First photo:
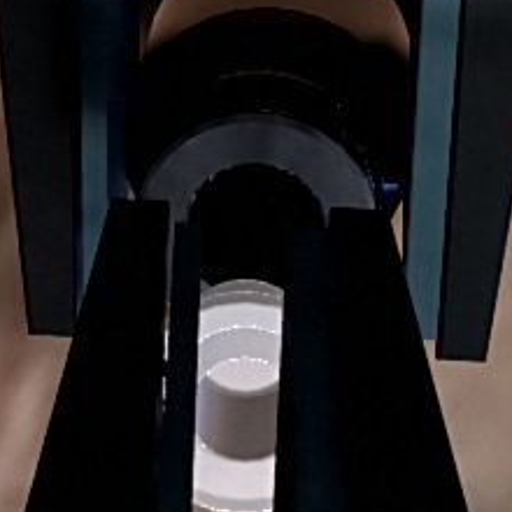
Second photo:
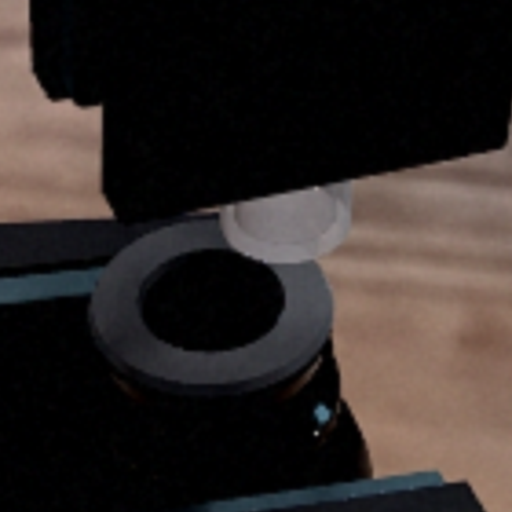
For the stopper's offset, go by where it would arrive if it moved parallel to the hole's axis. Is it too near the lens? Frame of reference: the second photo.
No

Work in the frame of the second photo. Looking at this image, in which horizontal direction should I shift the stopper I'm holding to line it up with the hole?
To the left.

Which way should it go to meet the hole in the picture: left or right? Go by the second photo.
Left
